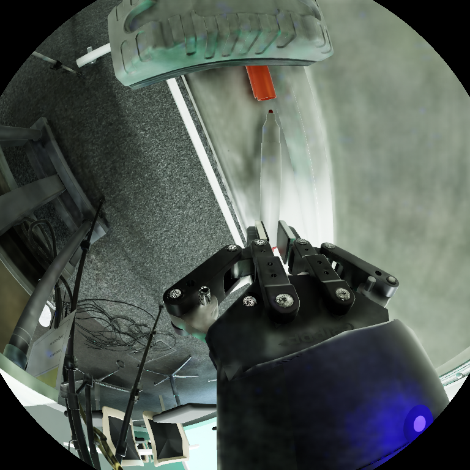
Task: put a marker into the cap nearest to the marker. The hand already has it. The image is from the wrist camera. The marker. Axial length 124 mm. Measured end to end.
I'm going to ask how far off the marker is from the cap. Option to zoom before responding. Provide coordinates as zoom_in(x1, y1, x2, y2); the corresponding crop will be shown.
zoom_in(220, 70, 320, 170)
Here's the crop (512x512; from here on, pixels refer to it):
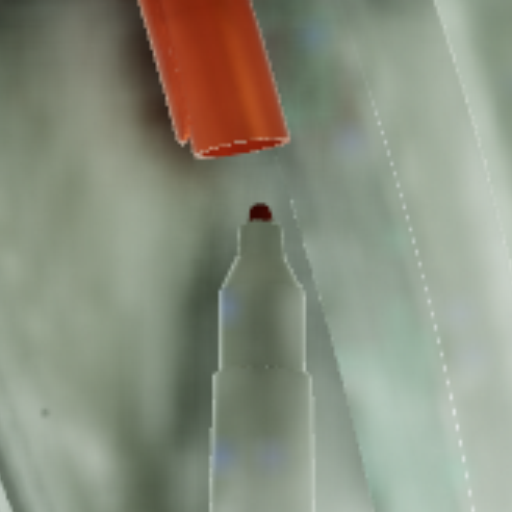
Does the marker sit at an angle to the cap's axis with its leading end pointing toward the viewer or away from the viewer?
Away
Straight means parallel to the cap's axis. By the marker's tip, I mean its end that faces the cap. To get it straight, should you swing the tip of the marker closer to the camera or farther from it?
closer
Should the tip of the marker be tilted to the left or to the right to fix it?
The tip should be tilted to the left.
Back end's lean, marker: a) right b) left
b
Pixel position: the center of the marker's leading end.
(260, 204)
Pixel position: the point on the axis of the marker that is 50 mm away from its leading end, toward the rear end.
(261, 494)
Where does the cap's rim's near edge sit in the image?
(241, 142)
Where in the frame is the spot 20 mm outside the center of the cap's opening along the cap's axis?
(269, 260)
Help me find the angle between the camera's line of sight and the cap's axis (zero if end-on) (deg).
82 deg
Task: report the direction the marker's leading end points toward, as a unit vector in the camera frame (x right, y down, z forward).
[0.00, -0.95, -0.31]
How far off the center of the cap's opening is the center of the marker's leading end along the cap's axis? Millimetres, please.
10 mm
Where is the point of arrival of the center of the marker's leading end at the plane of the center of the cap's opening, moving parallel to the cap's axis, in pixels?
(246, 147)
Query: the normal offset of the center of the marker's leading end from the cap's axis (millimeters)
1 mm
